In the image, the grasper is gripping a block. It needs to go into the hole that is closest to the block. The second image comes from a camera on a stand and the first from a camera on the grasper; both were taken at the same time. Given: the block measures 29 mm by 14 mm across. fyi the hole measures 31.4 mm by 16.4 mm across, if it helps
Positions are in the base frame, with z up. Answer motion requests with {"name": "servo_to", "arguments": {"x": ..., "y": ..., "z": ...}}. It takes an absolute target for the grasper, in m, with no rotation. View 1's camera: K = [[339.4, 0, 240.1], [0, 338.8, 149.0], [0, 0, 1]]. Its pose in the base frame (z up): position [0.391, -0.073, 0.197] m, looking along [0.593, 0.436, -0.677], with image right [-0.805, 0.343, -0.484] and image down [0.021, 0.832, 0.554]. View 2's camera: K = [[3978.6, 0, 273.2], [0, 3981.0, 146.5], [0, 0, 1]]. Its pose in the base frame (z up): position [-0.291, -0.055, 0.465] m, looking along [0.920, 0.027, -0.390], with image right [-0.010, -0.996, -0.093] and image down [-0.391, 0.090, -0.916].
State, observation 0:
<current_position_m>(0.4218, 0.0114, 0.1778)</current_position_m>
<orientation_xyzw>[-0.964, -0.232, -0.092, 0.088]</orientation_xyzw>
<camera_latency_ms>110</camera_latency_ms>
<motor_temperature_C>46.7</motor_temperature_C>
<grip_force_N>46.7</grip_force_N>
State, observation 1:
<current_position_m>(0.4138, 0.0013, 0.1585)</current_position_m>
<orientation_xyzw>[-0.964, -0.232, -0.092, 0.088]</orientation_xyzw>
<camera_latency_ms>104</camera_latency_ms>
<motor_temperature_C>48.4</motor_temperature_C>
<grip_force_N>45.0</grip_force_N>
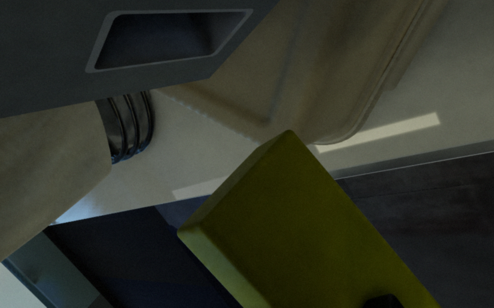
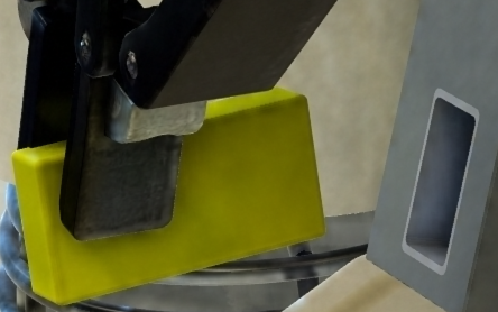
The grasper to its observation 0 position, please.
{"name": "servo_to", "arguments": {"x": 0.4218, "y": 0.0114, "z": 0.1778}}
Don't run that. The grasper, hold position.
{"name": "servo_to", "arguments": {"x": 0.4138, "y": 0.0013, "z": 0.1585}}
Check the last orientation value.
[-0.964, -0.232, -0.092, 0.088]
